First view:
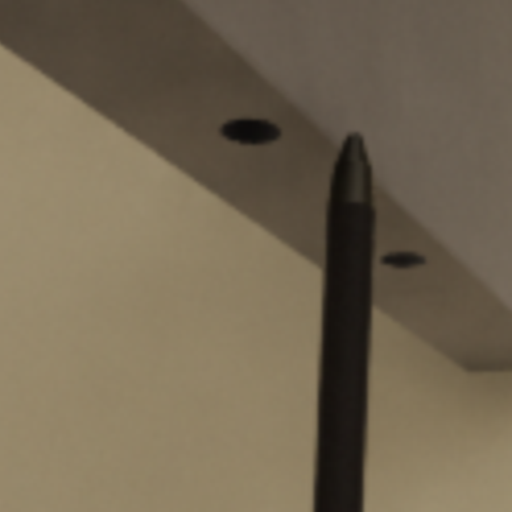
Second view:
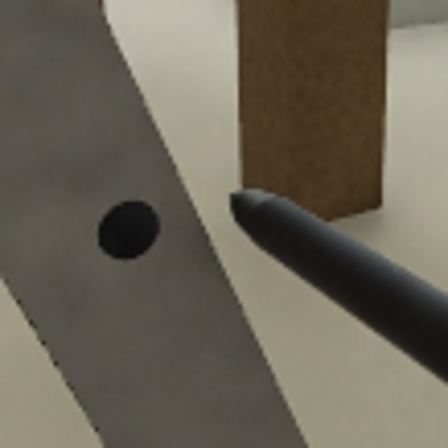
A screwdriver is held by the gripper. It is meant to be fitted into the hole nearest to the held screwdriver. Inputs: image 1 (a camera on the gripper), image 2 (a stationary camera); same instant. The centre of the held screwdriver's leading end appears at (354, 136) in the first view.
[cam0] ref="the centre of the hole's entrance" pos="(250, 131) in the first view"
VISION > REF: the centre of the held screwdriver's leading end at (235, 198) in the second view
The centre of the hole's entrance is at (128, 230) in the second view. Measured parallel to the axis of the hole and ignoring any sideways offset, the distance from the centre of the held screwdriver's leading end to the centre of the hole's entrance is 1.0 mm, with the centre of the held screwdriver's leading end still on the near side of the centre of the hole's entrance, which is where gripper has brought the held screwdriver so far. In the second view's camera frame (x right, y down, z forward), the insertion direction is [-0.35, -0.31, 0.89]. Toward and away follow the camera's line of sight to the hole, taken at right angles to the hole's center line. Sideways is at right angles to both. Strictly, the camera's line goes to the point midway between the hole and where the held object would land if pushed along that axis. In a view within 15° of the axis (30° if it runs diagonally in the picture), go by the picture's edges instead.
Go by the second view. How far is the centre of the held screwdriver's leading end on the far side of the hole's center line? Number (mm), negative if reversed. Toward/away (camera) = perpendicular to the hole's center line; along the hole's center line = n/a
4.9

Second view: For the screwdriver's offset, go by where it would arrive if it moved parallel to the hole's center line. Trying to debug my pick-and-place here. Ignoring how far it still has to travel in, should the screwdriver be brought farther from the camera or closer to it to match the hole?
Closer

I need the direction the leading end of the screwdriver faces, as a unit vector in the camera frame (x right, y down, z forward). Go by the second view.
[-0.35, -0.23, 0.91]

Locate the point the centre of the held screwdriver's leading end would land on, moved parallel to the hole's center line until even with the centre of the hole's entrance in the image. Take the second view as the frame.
(230, 194)

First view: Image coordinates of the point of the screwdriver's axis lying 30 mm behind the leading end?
(339, 463)

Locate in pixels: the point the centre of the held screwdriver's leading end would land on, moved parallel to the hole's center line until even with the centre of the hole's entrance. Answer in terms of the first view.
(354, 125)

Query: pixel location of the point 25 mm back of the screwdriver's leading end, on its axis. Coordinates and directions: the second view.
(407, 312)

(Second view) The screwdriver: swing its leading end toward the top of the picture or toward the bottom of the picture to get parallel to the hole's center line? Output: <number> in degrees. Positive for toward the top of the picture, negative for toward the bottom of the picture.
3

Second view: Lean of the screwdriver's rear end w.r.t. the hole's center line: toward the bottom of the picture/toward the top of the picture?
Up

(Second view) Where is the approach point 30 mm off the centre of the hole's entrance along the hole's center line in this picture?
(302, 437)

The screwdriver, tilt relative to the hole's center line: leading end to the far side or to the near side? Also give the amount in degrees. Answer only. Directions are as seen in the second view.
Far side, 3 deg

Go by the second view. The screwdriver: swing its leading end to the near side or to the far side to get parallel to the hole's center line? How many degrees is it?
Near side, 3 deg

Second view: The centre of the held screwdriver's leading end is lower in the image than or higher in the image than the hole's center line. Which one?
Higher

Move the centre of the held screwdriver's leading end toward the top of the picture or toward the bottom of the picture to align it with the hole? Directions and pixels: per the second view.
Down

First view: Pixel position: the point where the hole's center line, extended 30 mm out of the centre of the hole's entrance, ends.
(236, 457)

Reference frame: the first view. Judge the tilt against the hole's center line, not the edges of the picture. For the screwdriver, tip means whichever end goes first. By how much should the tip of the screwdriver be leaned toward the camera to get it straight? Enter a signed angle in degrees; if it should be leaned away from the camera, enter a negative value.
5°

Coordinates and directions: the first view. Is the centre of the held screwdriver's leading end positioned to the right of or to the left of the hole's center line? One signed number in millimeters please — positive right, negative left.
9.6

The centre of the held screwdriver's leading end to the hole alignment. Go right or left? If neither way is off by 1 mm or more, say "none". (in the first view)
Left
